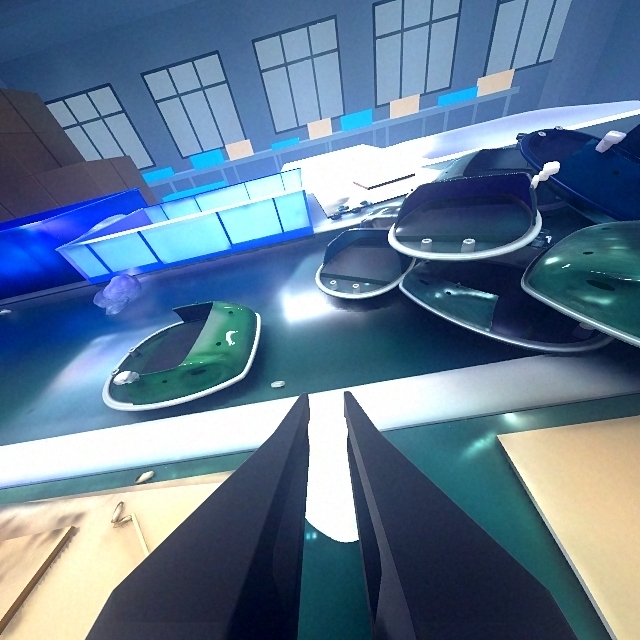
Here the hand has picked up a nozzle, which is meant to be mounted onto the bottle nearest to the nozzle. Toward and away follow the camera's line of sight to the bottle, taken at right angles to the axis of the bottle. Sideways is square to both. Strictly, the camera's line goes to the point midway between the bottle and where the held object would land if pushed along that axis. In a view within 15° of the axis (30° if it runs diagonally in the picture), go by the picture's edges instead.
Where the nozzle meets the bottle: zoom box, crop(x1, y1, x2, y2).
crop(250, 340, 390, 480)
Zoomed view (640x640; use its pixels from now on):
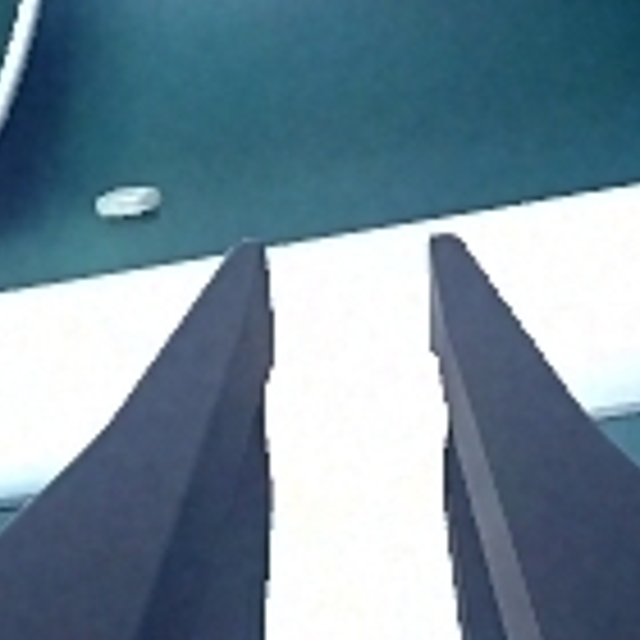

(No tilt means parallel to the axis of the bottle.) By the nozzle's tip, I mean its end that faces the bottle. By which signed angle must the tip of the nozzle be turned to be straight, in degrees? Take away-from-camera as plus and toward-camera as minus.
+2°

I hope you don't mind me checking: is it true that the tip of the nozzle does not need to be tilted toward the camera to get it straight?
Yes

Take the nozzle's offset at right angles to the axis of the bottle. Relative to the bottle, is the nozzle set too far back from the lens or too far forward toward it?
Too far back from the lens, 2 mm.

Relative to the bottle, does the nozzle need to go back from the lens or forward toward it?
Forward toward the lens, 2 mm.

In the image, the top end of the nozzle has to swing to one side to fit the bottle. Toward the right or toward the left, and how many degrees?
Toward the left, 9°
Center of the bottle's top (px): (354, 546)
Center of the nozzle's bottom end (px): (360, 493)
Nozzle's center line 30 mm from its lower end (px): (342, 314)
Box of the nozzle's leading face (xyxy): [274, 409, 447, 588]
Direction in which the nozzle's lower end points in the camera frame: [0.07, 0.82, 0.57]
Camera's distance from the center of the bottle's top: 12.0 cm
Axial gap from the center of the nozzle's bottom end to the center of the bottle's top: 4 mm
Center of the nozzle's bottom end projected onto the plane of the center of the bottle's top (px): (367, 508)
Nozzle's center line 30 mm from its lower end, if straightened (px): (297, 355)
